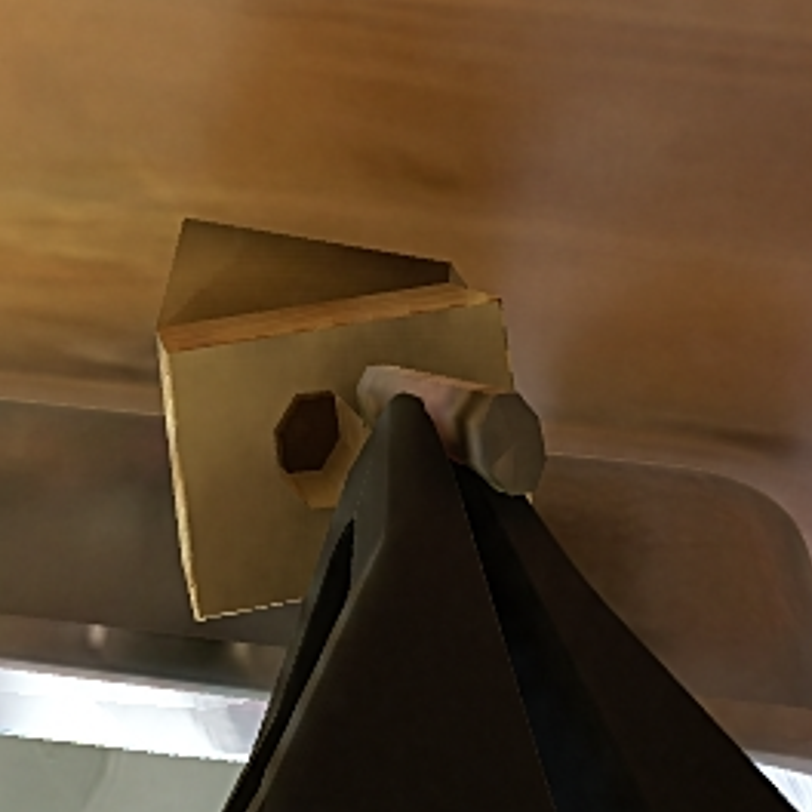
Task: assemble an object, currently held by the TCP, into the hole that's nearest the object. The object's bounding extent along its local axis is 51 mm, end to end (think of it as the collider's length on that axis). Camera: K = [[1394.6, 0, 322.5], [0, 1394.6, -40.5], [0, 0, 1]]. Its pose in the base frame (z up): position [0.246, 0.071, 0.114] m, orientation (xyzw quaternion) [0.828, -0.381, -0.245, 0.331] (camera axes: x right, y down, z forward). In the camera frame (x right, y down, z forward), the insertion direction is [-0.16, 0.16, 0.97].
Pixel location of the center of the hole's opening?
(322, 449)

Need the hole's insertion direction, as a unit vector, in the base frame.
[-0.81, -0.30, -0.51]

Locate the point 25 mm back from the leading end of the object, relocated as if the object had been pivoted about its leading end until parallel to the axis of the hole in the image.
(424, 434)

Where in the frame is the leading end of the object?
(379, 400)

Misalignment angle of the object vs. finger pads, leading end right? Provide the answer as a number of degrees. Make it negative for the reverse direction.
0

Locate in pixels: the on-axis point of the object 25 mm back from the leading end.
(437, 418)

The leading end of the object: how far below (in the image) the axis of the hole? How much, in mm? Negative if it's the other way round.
-7

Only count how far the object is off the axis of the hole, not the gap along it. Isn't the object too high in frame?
Yes

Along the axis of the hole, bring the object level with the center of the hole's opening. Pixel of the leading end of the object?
(372, 394)

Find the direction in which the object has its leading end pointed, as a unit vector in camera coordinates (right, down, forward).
[-0.22, 0.22, 0.95]

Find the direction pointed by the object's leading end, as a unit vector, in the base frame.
[-0.86, -0.28, -0.43]

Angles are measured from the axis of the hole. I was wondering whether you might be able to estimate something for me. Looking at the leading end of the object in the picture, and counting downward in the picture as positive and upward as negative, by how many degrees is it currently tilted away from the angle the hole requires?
+4°

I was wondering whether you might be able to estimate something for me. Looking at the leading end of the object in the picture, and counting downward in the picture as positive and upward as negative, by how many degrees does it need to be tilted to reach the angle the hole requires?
-4°

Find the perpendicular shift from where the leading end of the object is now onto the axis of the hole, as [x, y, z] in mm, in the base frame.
[-5.6, 2.9, 7.2]

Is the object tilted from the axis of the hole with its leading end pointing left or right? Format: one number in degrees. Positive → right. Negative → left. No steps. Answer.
-3

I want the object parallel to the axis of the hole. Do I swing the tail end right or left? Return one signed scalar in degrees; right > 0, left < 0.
-3

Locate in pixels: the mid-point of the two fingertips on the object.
(407, 440)

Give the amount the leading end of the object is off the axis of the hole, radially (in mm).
10
